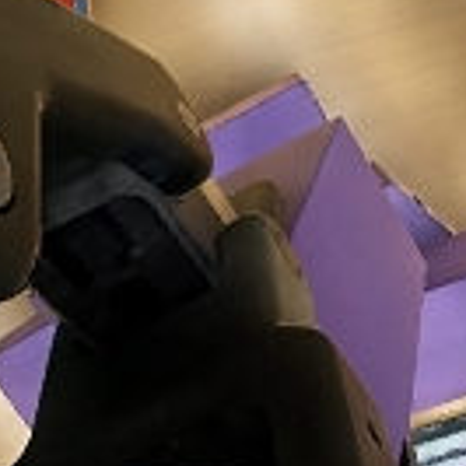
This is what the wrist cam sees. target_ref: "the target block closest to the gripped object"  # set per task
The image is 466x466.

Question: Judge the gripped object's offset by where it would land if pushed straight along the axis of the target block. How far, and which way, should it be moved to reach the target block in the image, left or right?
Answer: 3 mm left

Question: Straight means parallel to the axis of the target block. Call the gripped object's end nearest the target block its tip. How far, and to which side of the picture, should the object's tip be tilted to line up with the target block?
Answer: 14° to the left

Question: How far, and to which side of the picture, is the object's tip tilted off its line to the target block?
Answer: 14° to the right

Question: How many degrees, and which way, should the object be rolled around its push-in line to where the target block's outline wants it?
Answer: 2° clockwise.

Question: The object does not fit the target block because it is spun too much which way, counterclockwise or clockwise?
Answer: counterclockwise

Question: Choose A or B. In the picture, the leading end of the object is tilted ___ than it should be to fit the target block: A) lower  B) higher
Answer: B

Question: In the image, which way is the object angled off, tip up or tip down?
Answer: Tip up
